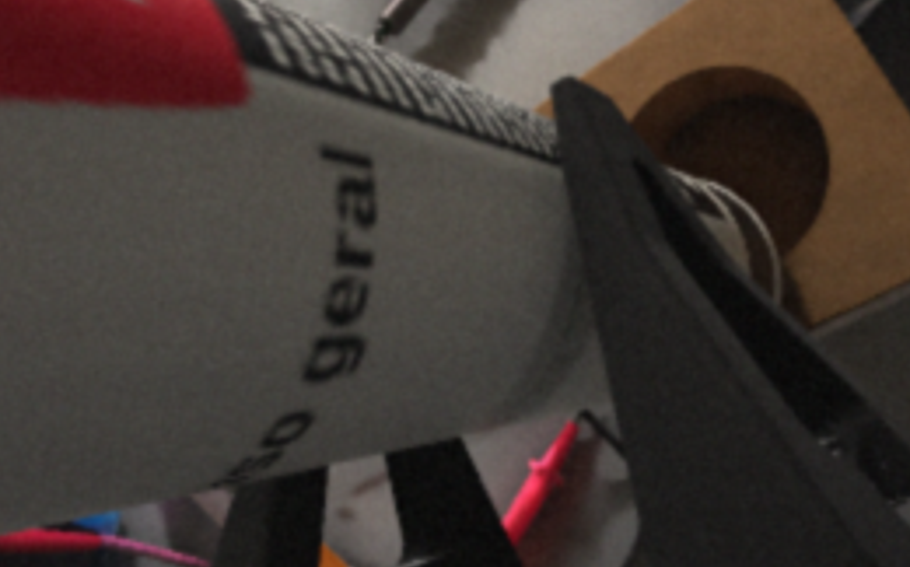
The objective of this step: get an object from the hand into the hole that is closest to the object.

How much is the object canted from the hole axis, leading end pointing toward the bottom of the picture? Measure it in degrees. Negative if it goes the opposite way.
-1.3
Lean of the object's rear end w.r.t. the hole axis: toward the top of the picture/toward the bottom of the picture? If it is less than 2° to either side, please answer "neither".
neither
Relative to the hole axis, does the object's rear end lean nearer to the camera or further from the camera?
Further
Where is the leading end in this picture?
(675, 283)
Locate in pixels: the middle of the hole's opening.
(715, 171)
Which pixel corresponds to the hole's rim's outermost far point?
(620, 142)
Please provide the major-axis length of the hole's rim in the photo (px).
221 px
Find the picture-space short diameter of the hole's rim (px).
207 px
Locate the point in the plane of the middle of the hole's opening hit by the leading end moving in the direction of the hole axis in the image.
(678, 283)
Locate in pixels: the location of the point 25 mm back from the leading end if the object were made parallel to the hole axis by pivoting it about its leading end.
(641, 278)
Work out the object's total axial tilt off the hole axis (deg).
3.2°
